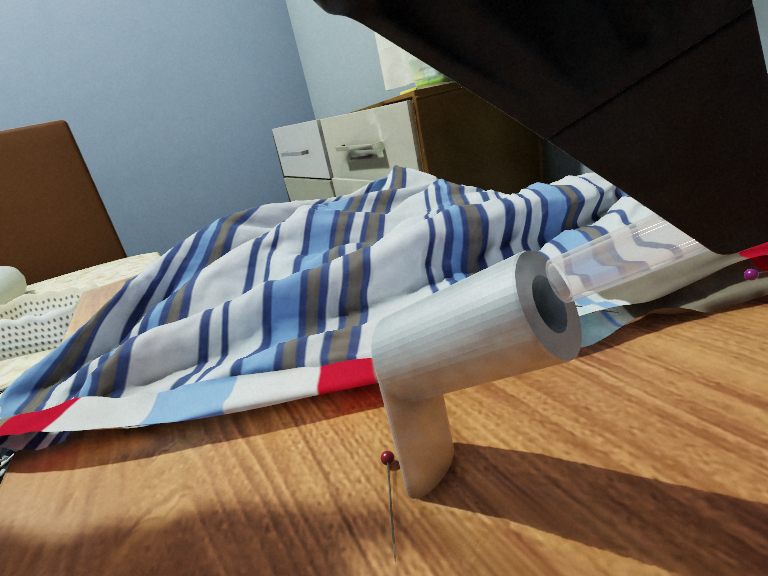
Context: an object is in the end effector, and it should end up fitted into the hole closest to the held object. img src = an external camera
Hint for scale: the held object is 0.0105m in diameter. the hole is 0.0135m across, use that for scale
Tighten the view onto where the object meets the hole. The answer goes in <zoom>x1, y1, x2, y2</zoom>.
<zoom>530, 170, 760, 400</zoom>
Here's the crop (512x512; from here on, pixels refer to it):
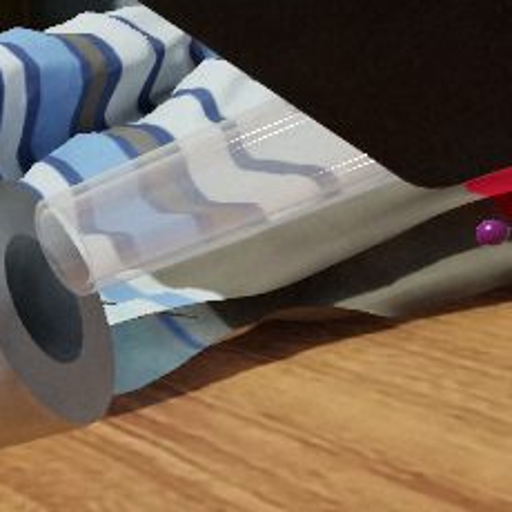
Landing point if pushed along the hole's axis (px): (44,255)
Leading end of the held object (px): (65,247)
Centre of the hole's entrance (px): (44,297)
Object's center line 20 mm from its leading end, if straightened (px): (274,164)
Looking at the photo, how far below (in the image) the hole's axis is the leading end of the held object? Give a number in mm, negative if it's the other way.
-4.0
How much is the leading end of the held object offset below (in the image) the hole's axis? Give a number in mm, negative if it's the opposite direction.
-4.0
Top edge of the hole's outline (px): (17,234)
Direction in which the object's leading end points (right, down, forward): [-0.65, 0.36, 0.67]
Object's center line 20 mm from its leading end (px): (273,162)
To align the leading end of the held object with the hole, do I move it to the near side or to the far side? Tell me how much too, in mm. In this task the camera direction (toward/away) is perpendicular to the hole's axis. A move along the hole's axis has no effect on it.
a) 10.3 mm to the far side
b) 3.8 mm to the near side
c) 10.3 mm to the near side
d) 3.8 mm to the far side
b
